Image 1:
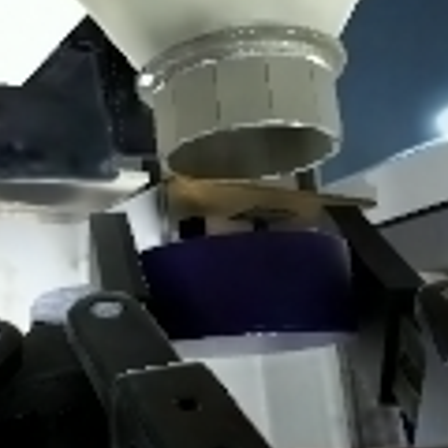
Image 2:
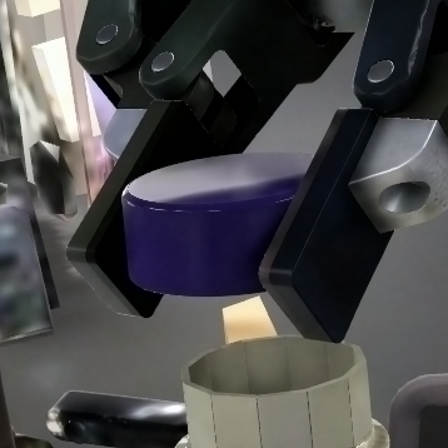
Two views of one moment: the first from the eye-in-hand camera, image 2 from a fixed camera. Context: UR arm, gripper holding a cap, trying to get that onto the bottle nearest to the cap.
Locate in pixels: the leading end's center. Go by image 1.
[232, 254]
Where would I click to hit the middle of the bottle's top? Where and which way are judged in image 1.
[249, 155]
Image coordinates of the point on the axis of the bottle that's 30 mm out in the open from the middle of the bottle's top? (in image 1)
[268, 311]
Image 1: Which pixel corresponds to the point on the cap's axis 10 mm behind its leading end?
[238, 308]
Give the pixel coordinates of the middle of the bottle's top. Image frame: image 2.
[273, 364]
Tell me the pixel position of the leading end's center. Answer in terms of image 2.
[238, 265]
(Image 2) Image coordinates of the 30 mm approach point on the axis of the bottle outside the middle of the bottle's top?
[256, 210]
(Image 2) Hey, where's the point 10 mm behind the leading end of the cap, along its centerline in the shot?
[232, 213]
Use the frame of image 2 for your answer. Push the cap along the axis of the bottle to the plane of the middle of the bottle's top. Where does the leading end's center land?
[249, 361]
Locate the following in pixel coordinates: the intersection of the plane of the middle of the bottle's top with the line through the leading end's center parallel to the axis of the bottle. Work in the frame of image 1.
[222, 157]
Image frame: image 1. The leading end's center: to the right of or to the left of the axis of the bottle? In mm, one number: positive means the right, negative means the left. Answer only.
-5.2
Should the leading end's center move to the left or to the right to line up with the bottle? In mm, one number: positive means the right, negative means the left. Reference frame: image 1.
5.2
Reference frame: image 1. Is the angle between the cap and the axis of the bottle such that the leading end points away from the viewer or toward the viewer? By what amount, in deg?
0°
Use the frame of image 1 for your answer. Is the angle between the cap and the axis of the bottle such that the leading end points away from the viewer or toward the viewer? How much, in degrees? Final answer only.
0°
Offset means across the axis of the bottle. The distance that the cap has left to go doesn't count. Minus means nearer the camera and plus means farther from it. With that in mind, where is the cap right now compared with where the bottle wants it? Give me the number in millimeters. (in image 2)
+2.7 mm
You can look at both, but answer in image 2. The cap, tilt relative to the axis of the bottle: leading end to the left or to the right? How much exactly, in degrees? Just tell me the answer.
0°
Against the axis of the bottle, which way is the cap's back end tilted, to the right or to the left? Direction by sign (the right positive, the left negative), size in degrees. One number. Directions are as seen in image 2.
0
